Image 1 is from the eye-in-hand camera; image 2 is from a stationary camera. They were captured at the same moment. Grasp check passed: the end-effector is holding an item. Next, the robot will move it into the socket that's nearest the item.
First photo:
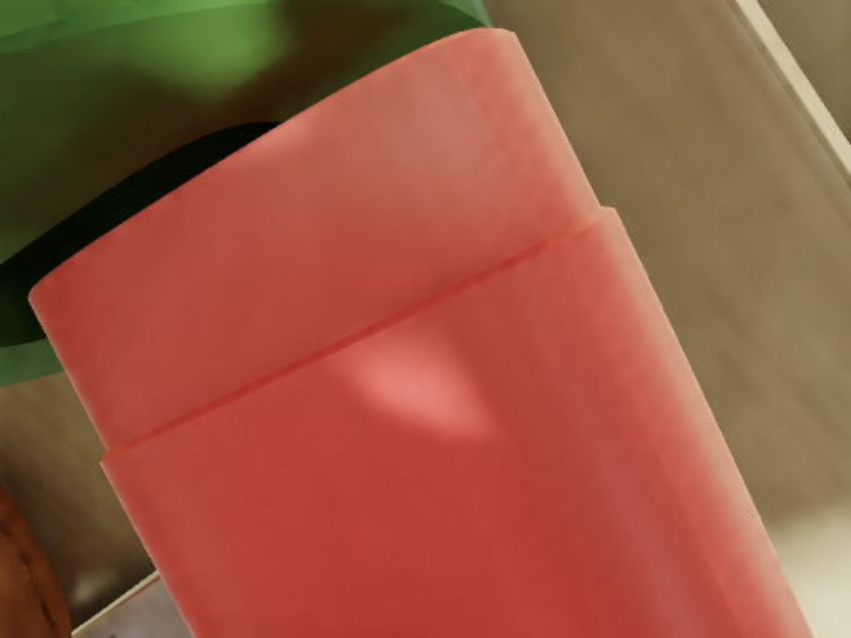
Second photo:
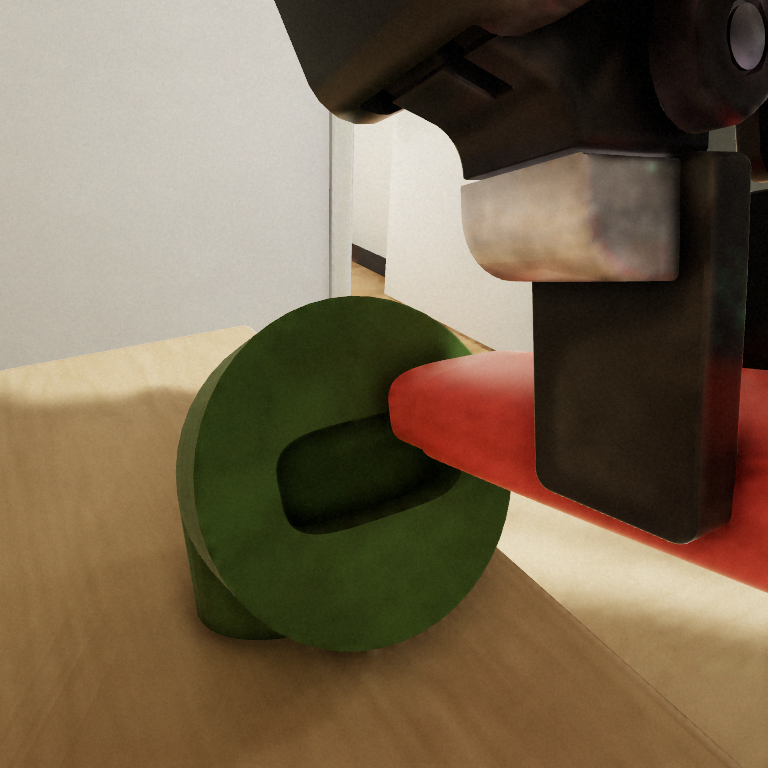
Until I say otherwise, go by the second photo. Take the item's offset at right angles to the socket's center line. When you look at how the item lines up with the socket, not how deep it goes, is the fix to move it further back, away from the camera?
No

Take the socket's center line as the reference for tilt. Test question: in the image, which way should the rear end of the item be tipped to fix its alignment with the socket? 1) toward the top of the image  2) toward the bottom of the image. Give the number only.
1

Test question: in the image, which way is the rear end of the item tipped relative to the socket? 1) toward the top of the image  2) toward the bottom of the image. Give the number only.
2
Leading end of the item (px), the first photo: (256, 167)
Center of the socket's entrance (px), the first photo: (123, 250)
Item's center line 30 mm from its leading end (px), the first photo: (443, 537)
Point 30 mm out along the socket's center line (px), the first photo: (240, 558)
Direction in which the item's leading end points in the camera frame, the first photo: [-0.45, -0.89, -0.06]
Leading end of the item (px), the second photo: (463, 394)
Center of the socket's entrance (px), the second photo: (376, 466)
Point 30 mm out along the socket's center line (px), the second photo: (453, 470)
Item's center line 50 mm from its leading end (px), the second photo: (654, 437)
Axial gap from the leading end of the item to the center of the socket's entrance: 5.3 mm
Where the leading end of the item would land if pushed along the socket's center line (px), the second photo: (450, 396)
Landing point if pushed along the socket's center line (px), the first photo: (230, 102)

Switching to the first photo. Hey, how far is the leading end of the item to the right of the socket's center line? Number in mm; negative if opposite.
12.2

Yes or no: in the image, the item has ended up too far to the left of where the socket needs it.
No
